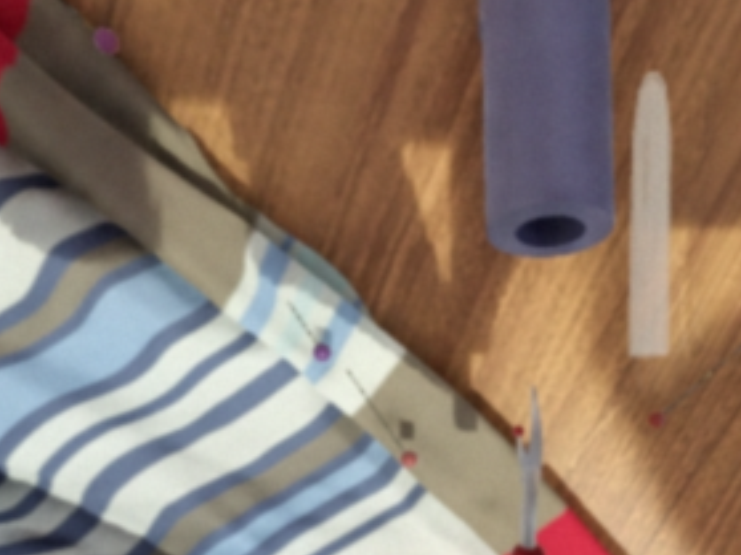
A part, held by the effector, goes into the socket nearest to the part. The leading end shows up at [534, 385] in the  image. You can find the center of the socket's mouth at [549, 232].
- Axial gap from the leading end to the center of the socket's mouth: 25.5 mm
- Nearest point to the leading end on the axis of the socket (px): [552, 386]
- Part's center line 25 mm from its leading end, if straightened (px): [537, 539]

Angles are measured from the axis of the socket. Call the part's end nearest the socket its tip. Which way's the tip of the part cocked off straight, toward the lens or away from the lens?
Toward

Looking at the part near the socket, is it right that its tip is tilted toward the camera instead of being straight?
Yes

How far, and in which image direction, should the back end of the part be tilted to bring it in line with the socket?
3° to the right

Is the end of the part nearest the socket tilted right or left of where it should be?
right

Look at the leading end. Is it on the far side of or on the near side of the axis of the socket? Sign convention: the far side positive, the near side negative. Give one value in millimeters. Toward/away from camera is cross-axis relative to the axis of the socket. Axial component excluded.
-1.8
